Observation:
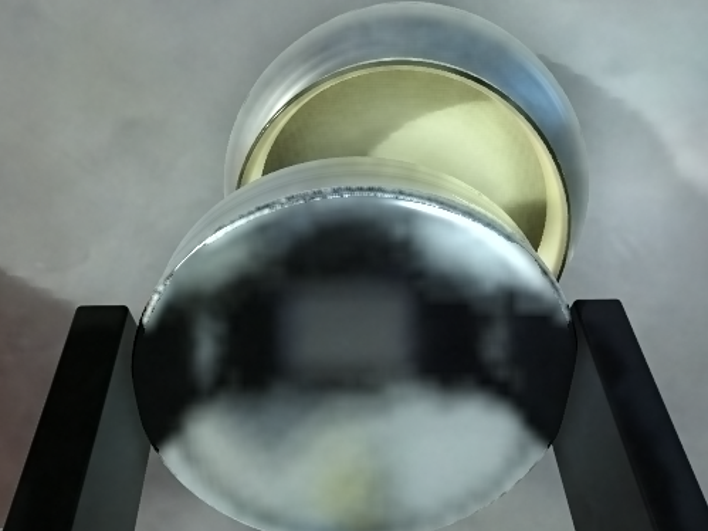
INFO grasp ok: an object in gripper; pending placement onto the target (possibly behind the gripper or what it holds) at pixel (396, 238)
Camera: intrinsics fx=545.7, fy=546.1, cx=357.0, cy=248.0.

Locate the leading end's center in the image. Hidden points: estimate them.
[355, 345]
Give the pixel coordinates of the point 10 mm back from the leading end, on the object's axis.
[357, 385]
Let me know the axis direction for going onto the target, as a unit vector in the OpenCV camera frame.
[0.10, -0.35, 0.93]
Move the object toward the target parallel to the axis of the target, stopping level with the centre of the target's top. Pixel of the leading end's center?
[362, 310]
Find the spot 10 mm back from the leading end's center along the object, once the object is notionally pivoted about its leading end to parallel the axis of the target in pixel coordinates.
[347, 380]
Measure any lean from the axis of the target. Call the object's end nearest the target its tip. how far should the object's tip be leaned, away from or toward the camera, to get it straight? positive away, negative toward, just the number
+4°
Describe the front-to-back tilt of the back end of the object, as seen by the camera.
Leaning away from the camera
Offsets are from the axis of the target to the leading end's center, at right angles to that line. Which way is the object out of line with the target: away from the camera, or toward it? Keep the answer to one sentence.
It is out of line away from the camera.
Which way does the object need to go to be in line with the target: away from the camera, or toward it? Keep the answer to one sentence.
It needs to go toward the camera.
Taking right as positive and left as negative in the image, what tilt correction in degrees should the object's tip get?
9°
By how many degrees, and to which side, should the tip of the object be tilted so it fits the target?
9° to the right
